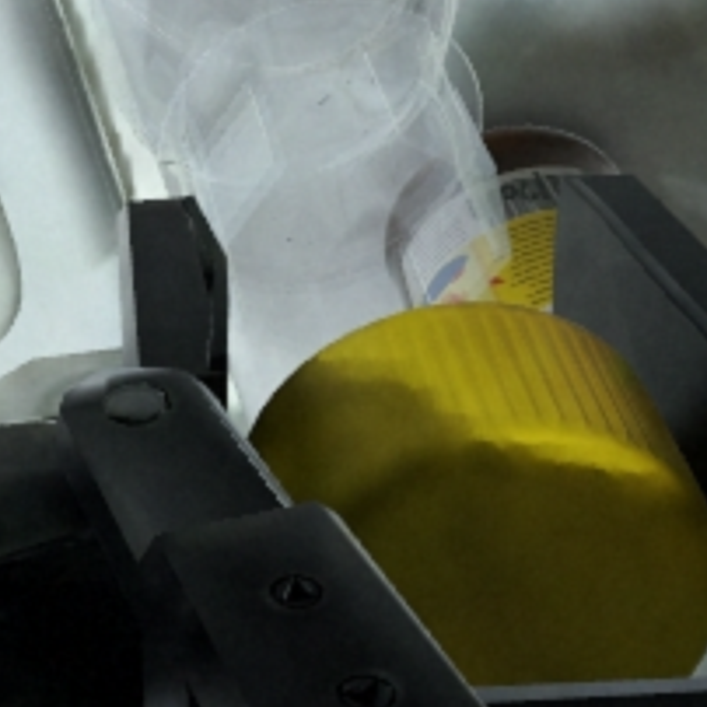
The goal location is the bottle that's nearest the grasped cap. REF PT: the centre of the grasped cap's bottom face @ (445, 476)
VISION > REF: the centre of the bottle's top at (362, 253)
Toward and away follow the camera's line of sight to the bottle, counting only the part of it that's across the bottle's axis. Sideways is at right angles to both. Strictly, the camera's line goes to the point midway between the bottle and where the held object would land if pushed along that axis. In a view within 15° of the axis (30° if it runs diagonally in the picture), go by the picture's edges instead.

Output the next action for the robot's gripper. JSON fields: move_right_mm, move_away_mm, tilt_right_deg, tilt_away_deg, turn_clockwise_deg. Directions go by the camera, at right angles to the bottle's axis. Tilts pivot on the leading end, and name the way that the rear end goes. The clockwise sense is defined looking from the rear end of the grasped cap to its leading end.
{"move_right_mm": -0.1, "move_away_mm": -1.6, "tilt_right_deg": 0, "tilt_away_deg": 9, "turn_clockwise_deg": 0}

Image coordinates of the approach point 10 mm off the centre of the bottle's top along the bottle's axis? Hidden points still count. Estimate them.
(389, 325)

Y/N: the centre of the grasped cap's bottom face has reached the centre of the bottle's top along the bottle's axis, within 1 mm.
no

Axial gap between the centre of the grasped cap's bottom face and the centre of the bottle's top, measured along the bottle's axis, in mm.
27 mm

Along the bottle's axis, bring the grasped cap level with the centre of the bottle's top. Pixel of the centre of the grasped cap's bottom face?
(367, 265)

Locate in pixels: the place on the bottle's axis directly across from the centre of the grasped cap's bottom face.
(440, 464)
